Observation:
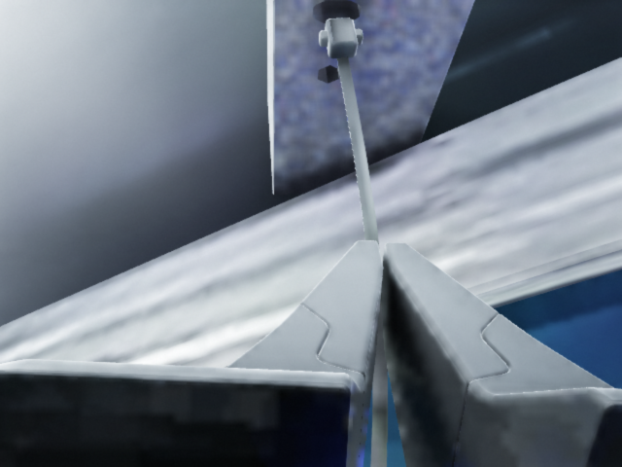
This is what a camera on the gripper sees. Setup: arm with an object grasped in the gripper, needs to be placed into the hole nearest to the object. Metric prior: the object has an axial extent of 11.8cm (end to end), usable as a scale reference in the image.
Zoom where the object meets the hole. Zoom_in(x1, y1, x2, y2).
zoom_in(240, 0, 430, 190)
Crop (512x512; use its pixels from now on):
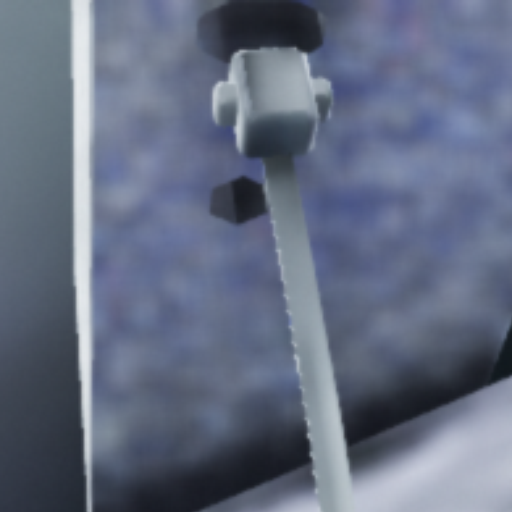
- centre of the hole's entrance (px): (260, 34)
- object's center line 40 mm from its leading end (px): (309, 421)
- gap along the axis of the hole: 5.9 mm
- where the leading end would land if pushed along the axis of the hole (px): (259, 21)
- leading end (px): (265, 64)
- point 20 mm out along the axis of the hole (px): (283, 186)
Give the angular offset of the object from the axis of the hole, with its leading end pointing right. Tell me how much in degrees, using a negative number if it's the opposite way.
+1.0
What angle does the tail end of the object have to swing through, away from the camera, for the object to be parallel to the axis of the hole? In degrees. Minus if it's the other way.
-2.8
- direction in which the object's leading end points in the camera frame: [-0.07, -0.90, 0.42]
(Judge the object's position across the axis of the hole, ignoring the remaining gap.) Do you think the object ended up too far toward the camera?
Yes
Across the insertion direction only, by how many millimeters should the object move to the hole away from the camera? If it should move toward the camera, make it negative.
+1.5 mm
